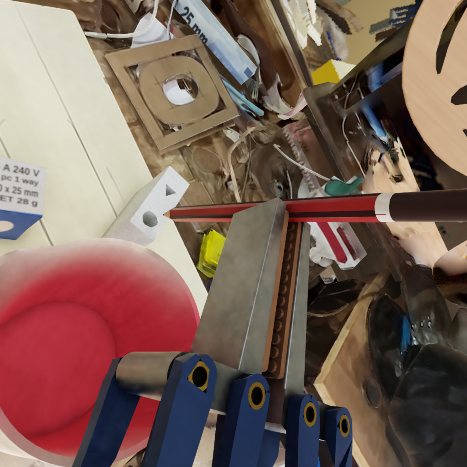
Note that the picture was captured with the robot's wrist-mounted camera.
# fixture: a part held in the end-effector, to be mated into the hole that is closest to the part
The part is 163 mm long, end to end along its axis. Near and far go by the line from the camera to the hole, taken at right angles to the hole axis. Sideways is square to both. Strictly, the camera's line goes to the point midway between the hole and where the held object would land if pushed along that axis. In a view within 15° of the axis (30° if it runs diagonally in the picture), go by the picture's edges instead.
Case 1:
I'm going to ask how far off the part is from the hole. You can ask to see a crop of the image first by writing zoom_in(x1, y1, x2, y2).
zoom_in(130, 160, 230, 260)
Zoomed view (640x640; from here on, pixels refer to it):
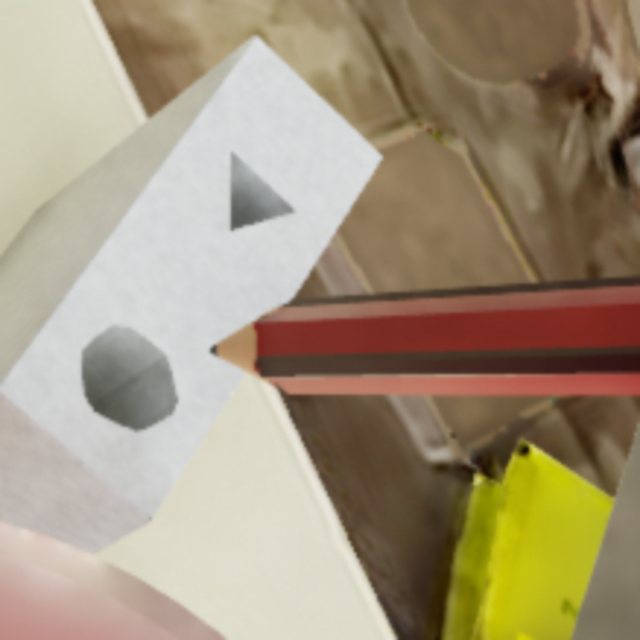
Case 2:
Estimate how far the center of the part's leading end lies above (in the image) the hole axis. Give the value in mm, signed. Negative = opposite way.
-2.0
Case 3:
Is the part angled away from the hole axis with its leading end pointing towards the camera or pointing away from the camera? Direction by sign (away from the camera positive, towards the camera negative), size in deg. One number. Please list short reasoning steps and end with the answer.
Leading end at (211, 350)
50 mm back along its center line: (516, 340)
If it were straight, that would be at (562, 125)
The difference has a component of 124.0 px towards the camera
At about 9.1 px/mm, that's 124.0 / 9.1 = 13.6 mm
Its back end leans asin(13.6 / 50) = 16° that way, so its leading end points away from the camera
Answer: 16
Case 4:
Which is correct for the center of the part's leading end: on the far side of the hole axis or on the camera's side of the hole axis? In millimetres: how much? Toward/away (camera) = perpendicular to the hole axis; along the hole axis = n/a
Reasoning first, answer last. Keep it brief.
Leading end at (211, 350), hole at (128, 378)
Gap along the axis ≈ 17.3 mm
Pushed straight in, it lands at (115, 411)
Its miss has a component of 29.7 px towards the camera
Scale that way ≈ 8.47 px/mm
Offset = 29.7 / 8.47 = 3.5 mm
Answer: 3.5 mm to the camera's side
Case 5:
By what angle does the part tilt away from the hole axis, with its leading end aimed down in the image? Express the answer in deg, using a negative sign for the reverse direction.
-13
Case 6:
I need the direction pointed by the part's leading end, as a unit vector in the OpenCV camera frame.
[-0.61, -0.03, 0.80]
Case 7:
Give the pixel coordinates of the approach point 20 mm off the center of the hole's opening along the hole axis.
(240, 305)
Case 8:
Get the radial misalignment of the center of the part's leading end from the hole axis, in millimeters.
4.0
